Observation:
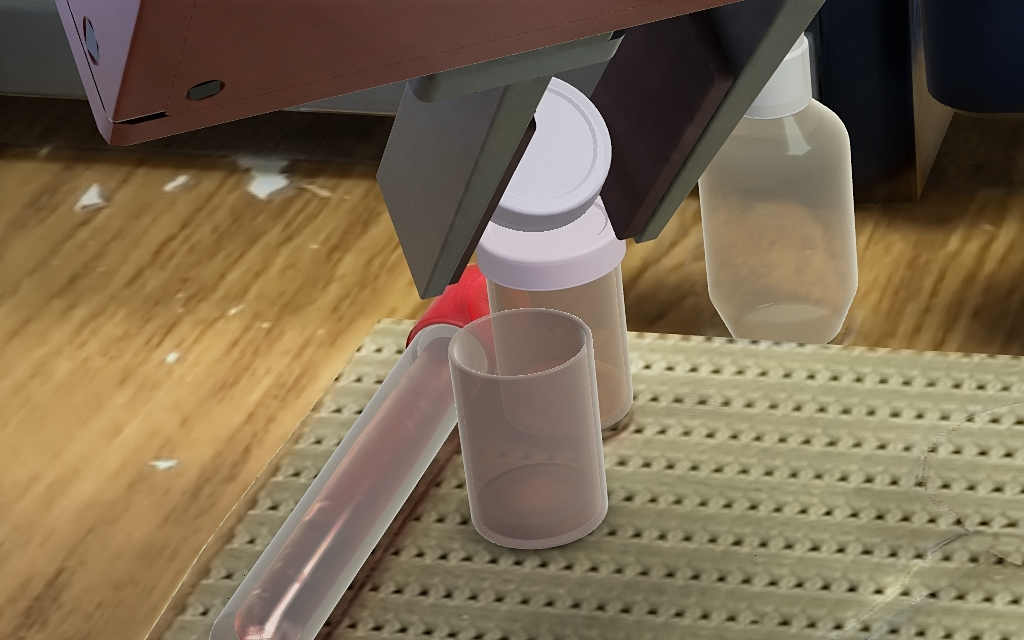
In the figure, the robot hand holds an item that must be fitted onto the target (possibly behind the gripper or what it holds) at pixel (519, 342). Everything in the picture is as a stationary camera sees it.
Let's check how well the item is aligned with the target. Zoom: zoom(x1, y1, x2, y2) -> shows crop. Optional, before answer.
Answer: zoom(410, 40, 900, 530)
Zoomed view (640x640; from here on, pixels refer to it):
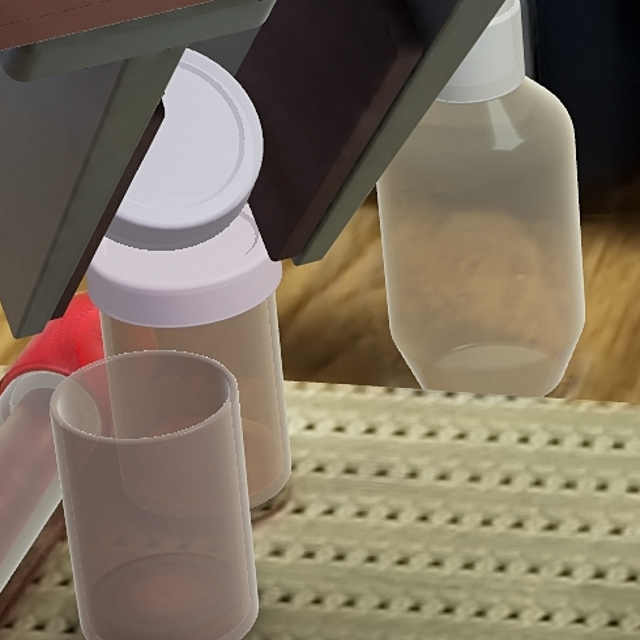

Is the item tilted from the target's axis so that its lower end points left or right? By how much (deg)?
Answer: Left, 15°

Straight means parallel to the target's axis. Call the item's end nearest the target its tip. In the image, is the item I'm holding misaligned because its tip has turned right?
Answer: No

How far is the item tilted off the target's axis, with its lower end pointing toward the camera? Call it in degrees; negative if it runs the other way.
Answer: -37

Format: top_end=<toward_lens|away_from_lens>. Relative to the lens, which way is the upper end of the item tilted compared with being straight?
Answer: top_end=toward_lens

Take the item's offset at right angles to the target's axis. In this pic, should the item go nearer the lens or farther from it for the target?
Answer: Nearer
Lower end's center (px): (149, 156)
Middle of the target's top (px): (143, 394)
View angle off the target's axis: 61°
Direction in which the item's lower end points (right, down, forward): [-0.20, 0.43, 0.88]
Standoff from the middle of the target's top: 28 mm
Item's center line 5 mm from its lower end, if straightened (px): (145, 115)
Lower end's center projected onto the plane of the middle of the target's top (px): (175, 375)
